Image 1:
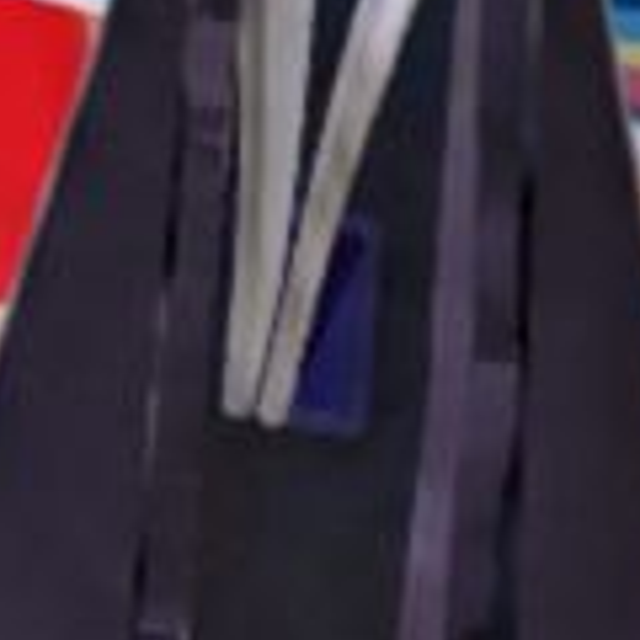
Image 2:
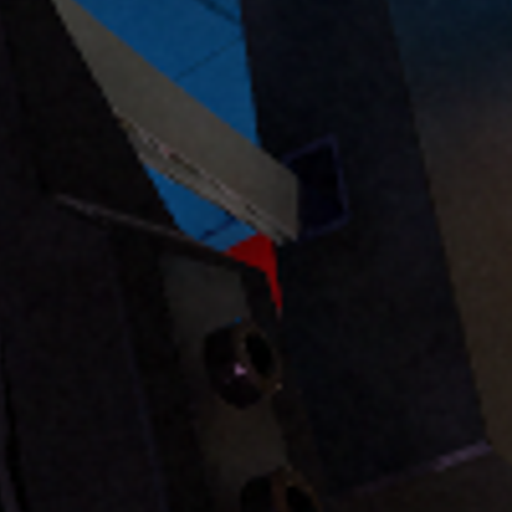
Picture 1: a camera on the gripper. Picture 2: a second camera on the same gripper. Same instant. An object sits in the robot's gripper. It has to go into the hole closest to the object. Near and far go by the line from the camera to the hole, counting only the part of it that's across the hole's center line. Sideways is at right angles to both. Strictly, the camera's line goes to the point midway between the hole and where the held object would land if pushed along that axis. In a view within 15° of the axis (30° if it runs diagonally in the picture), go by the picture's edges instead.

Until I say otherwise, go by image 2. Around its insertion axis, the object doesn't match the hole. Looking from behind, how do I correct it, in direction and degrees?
Counter-clockwise by 7°

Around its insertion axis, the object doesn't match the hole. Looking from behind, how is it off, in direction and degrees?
Clockwise by 7°

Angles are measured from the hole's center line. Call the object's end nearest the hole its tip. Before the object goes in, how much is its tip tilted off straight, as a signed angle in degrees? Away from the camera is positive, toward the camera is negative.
-5°

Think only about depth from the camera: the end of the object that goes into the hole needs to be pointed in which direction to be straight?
Away from the camera

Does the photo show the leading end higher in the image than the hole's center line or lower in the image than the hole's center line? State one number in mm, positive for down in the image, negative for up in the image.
+3.6

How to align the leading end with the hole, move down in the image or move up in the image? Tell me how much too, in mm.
Up, 3.6 mm

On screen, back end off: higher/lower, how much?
Lower, 4°

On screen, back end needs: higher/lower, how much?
Higher, 4°

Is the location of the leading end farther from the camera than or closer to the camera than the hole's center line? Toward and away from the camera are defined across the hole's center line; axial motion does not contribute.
Closer

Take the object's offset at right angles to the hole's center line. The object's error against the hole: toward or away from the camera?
Toward
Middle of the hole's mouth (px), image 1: (302, 314)
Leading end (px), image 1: (269, 348)
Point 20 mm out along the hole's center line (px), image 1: (395, 121)
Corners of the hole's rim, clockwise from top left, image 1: (252, 216), (369, 236), (353, 415), (232, 395)
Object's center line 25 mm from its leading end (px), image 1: (320, 66)
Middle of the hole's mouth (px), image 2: (315, 188)
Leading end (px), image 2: (287, 209)
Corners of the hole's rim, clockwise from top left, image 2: (286, 162), (331, 142), (344, 216), (298, 236)
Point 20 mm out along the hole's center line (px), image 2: (211, 98)
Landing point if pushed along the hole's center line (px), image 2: (304, 223)
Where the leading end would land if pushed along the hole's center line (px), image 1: (255, 377)
